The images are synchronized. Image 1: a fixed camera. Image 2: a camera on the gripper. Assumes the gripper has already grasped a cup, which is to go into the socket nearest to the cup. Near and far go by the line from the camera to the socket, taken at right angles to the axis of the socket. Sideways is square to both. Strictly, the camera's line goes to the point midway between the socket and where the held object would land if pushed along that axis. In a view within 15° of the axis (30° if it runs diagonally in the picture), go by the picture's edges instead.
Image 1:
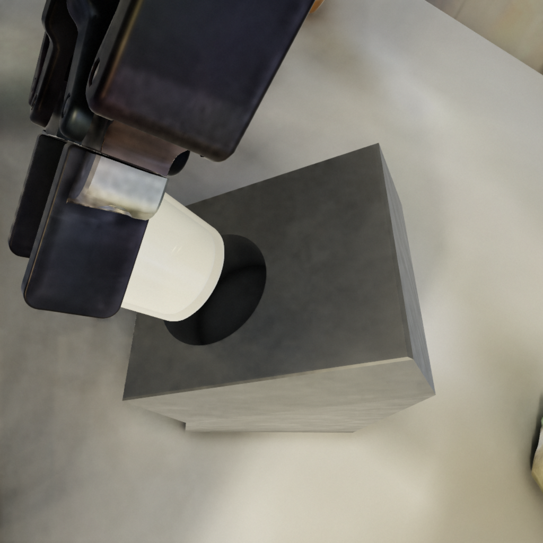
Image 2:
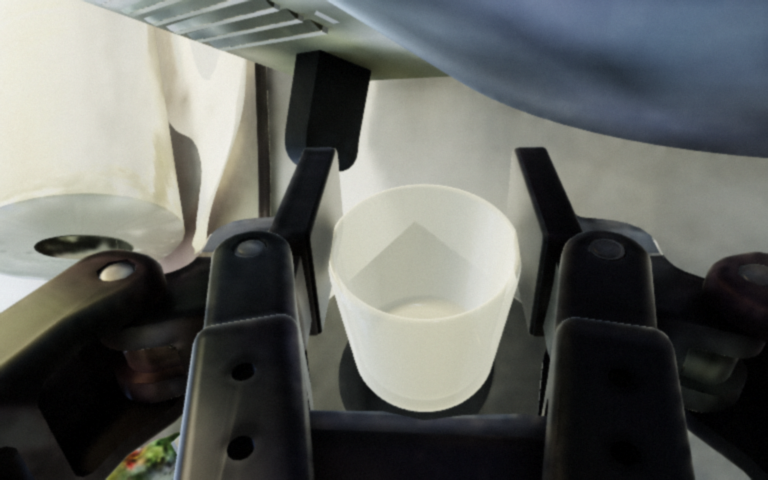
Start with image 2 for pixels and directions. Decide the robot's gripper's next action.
Tilt the cup's rear end 14° left and 10° down in the image, pivoting on its leading end. Move the cup 4 mm left. Then guide it straight in.
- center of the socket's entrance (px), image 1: (211, 286)
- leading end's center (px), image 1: (194, 275)
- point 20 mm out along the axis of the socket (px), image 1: (176, 258)
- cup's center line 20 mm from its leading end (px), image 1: (142, 249)
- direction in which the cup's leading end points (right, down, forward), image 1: [0.68, 0.40, 0.61]
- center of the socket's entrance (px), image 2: (413, 366)
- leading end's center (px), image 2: (423, 353)
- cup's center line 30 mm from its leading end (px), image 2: (423, 273)
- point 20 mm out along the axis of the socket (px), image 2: (391, 333)
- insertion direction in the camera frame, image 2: [0.30, 0.55, 0.78]
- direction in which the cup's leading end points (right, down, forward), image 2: [0.05, 0.71, 0.71]
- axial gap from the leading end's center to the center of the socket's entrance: 6 mm
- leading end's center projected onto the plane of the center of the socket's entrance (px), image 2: (428, 362)
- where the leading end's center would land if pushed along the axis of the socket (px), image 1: (203, 283)

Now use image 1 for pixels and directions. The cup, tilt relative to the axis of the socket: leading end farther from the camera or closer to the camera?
closer

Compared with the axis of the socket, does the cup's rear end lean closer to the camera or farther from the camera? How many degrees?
farther, 14°
